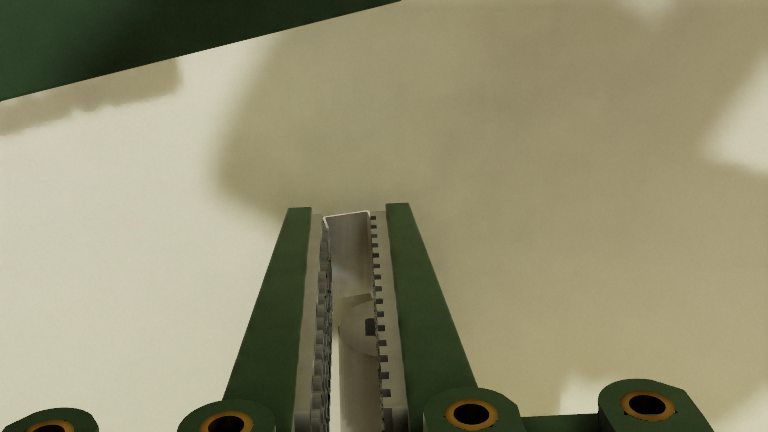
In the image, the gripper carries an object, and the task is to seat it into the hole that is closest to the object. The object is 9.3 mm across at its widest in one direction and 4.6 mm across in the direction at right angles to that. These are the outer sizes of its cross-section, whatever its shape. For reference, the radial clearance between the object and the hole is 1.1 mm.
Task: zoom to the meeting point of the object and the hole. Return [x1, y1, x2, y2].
[210, 102, 540, 432]
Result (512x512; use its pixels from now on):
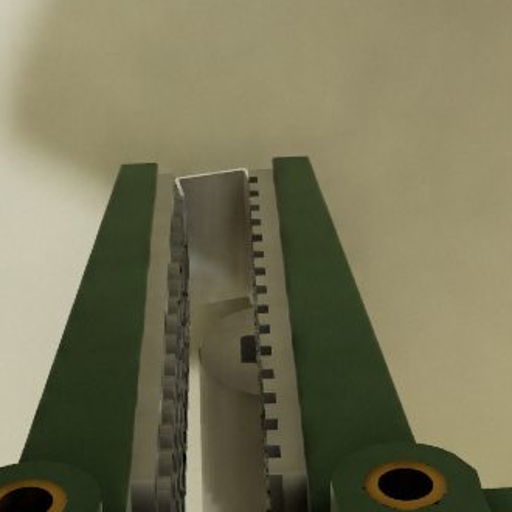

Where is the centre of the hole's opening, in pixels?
(281, 348)

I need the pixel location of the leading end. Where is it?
(220, 309)

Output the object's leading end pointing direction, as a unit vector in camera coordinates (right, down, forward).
[0.03, 0.87, 0.50]

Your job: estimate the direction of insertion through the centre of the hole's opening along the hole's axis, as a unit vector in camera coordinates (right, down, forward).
[0.00, 0.89, 0.46]

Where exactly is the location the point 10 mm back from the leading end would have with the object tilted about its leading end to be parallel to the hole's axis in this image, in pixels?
(220, 243)

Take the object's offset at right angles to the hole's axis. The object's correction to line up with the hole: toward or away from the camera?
Away

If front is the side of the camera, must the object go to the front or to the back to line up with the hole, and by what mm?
To the back, 10.5 mm.

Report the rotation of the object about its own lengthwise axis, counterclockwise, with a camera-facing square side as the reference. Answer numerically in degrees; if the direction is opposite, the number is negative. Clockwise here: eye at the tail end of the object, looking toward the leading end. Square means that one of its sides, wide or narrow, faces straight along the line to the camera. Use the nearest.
+10

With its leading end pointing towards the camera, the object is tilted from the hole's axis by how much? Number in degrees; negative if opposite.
-3

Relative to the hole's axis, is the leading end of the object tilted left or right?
right

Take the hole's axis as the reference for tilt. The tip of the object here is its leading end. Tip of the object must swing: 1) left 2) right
1

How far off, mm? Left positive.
8.2 mm

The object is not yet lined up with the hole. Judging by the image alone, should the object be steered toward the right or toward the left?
Toward the right

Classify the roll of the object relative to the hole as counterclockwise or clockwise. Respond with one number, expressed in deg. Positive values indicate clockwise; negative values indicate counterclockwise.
-12

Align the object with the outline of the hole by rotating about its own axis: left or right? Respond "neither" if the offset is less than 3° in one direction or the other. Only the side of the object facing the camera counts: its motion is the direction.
left

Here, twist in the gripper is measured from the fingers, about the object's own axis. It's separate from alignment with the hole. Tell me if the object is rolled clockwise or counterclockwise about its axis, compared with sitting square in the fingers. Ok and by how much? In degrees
11° counterclockwise
